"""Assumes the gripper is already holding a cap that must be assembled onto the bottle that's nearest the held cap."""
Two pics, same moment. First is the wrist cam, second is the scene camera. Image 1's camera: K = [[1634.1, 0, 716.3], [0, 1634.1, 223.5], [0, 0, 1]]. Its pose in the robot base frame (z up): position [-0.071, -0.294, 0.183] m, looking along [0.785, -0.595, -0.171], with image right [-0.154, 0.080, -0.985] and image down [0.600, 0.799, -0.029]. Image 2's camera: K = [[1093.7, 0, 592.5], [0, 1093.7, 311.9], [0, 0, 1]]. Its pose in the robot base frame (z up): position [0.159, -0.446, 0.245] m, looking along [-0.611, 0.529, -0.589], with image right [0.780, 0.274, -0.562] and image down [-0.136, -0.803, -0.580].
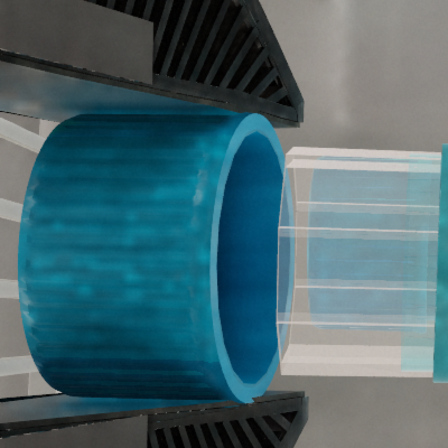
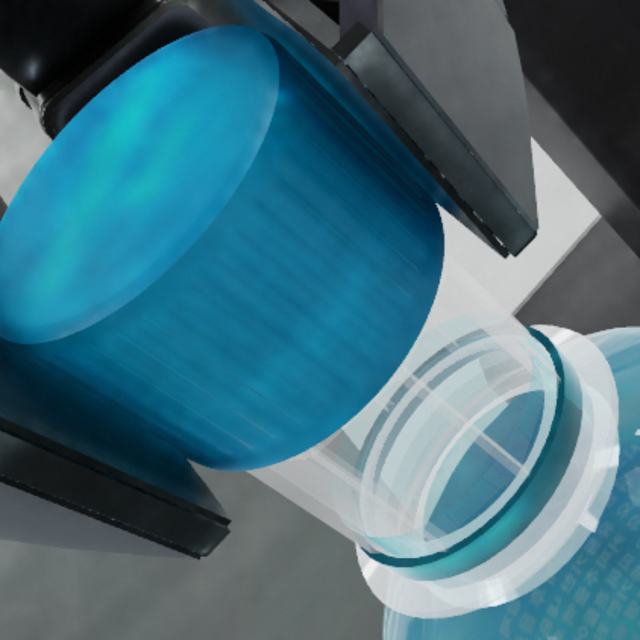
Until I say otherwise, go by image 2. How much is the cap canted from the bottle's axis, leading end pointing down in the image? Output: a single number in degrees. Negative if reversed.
0

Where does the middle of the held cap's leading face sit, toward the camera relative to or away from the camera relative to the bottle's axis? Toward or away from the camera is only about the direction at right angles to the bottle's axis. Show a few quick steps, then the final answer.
Image 2: leading end at (298, 308), bottle at (332, 341)
Image 1: leading end at (257, 258), bottle at (287, 259)
Let g be the gap along the axis, d the offset away from image 2's camera, and s the offset downward in image 2
s ≈ -0.4 mm
In image 2 it looks 4.1 mm out along the axis: 0.89 g + 0.46 d = 4.1
In image 1 it looks 3.1 mm out along the axis: 1.0 g + 0.08 d - 0.01 s = 3.1
Solving: g = 2.8 mm, d = 3.5 mm
=> Away

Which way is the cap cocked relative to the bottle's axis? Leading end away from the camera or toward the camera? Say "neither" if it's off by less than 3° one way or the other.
Away
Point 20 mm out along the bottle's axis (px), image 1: (98, 254)
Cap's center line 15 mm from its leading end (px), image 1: (119, 256)
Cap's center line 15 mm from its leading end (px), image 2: (174, 209)
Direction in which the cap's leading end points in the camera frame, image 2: [0.46, 0.52, 0.72]
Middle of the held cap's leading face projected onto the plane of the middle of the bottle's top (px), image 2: (321, 326)
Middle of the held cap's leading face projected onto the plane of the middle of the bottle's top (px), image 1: (284, 259)

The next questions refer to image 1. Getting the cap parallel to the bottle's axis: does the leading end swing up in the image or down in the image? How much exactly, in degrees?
Down, 1°

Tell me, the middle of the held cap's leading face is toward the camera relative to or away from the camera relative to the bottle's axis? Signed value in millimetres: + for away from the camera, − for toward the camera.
-3.5
